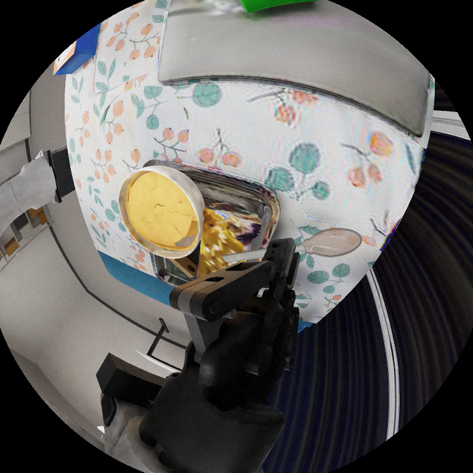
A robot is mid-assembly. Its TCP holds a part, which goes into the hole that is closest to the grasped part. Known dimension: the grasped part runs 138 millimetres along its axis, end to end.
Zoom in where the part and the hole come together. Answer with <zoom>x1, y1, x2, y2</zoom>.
<zoom>180, 200, 300, 320</zoom>
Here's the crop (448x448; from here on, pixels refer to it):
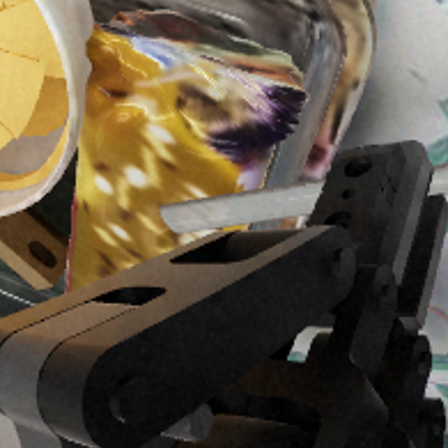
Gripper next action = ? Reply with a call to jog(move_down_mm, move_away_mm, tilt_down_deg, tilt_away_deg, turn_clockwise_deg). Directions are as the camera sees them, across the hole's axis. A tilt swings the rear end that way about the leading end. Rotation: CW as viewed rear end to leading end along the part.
jog(-2.3, -0.3, -9, -16, 0)
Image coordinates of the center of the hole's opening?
(42, 254)
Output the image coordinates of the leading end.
(166, 220)
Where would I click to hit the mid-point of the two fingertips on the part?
(392, 197)
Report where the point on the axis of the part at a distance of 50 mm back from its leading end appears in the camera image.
(318, 199)
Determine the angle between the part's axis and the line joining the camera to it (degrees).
50°
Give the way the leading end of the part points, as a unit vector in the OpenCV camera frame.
[-0.80, 0.17, 0.57]
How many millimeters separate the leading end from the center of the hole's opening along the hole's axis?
Unclear from this far: roughly 90 to 118 mm. A closer look would help.
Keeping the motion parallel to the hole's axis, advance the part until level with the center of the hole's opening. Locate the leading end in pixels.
(45, 259)
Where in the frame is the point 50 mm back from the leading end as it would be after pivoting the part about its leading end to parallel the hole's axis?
(279, 182)
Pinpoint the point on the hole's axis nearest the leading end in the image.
(163, 212)
